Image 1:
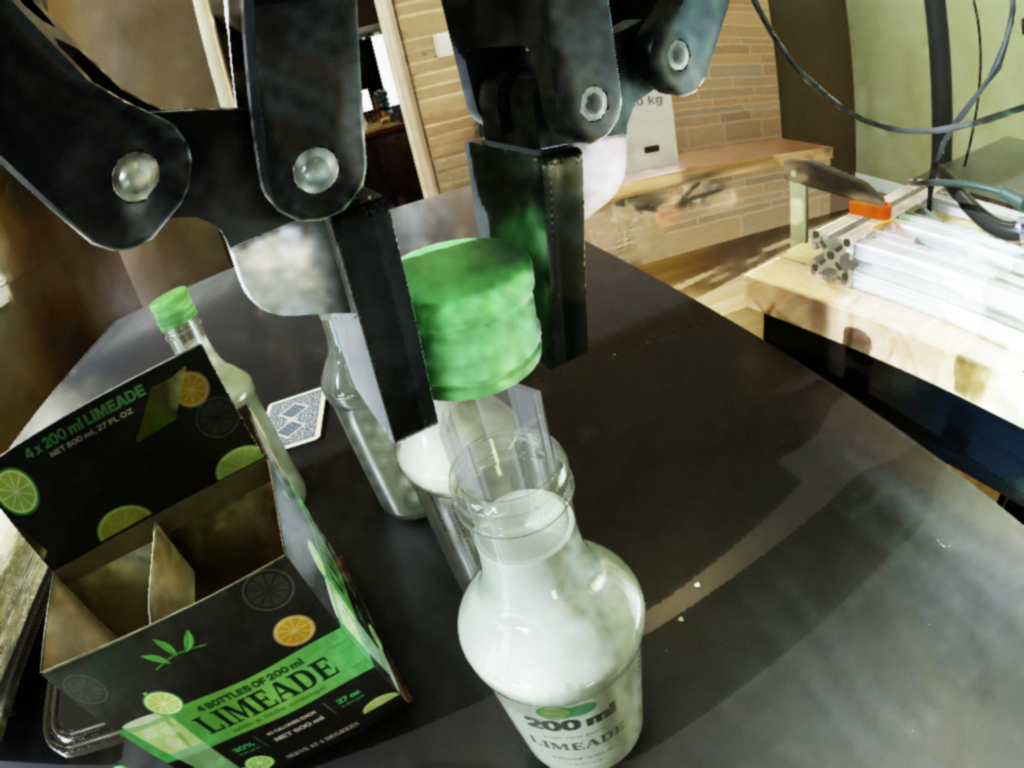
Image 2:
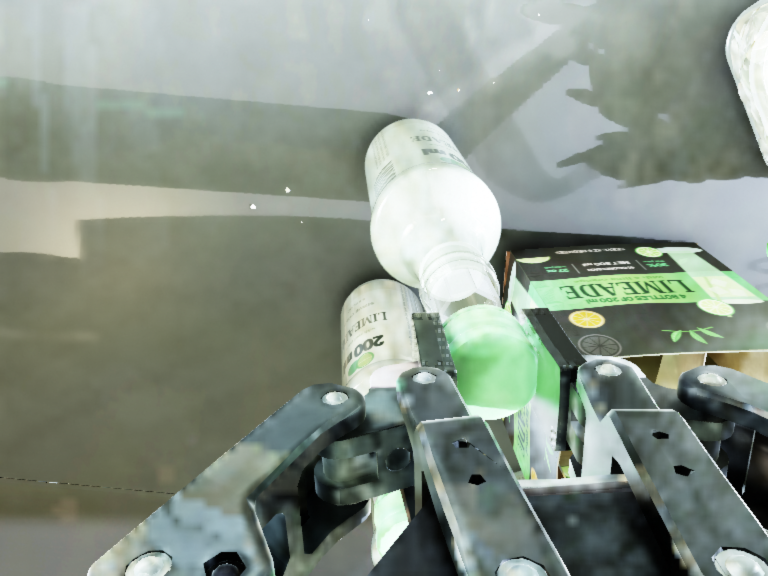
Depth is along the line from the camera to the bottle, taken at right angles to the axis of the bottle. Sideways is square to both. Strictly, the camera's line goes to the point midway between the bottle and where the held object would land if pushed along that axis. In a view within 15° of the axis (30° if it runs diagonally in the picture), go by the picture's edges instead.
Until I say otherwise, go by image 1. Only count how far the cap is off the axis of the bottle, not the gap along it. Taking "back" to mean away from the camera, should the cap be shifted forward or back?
forward
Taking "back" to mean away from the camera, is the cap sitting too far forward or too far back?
too far back
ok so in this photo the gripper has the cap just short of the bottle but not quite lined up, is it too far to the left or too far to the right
too far to the left
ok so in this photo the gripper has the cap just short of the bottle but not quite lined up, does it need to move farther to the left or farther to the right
farther to the right
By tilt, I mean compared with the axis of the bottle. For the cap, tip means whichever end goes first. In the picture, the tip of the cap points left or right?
left
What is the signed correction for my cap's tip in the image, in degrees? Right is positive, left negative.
4°
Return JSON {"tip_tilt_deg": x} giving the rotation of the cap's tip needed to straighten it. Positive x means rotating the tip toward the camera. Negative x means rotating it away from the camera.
{"tip_tilt_deg": 4}
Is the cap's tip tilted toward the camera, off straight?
No.
